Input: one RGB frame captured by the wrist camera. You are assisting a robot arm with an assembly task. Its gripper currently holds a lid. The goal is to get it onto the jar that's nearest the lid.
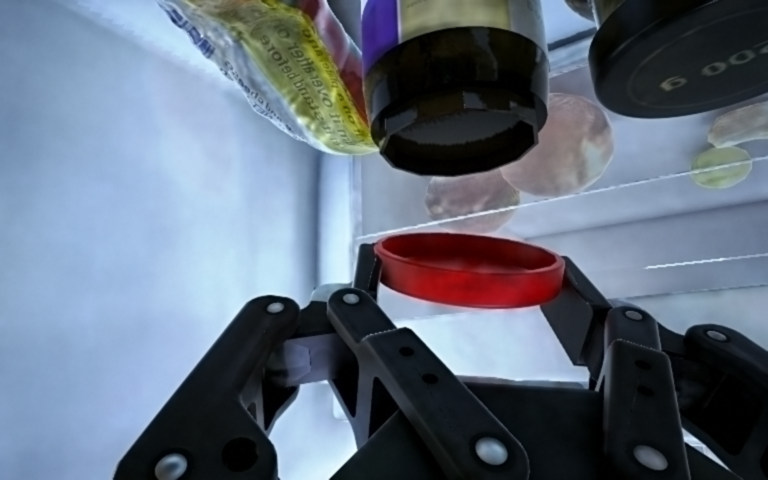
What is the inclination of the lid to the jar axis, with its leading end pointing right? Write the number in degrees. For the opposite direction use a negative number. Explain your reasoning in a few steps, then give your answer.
Leading end at (466, 248)
10 mm back along its center line: (463, 276)
If it were straight, that would be at (468, 277)
The difference has a component of 4.6 px left
At about 2.94 px/mm, that's 4.6 / 2.94 = 1.6 mm
Its rear end leans asin(1.6 / 10) = 9° that way, so its leading end points right
So: 9

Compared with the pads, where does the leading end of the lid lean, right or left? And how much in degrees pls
0°

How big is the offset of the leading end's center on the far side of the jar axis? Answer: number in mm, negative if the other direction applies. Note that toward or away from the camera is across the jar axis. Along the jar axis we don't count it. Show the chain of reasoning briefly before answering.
Leading end at (466, 248), jar at (457, 148)
Gap along the axis ≈ 37.8 mm
Pushed straight on, it lands at (459, 147)
Its miss has a component of 0.3 px toward the camera
Scale that way ≈ 1.15 px/mm
Offset = 0.3 / 1.15 = 0.3 mm
So: -0.3

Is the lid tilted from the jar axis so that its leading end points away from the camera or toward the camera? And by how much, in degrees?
24° toward

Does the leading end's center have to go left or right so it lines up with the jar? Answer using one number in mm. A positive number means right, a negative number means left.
-0.4

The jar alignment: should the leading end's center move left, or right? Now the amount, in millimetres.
0.4 mm left
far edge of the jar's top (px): (460, 176)
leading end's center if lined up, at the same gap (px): (465, 249)
